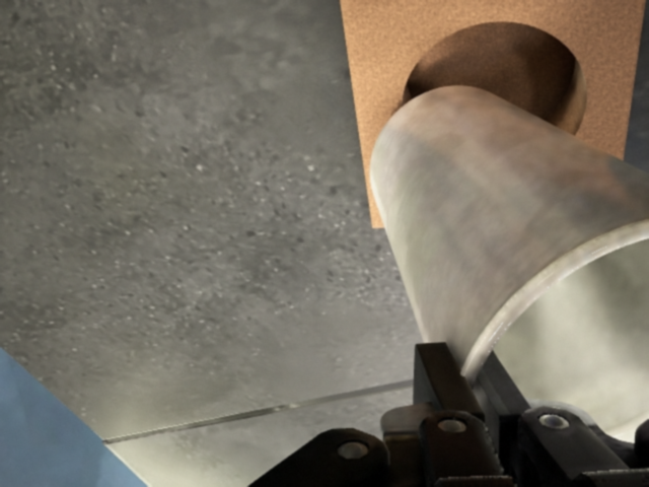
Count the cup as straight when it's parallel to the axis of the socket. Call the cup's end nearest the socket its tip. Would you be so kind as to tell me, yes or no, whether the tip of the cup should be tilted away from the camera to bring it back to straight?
No
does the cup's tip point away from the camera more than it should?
yes
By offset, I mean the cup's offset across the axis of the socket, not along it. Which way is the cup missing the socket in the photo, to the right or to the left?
It's missing it to the left.
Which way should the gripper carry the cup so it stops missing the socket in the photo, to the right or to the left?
It should carry it to the right.
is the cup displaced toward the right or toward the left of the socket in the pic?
toward the left
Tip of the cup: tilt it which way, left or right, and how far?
18° to the right
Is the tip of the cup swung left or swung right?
It's swung left.
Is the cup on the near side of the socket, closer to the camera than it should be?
No
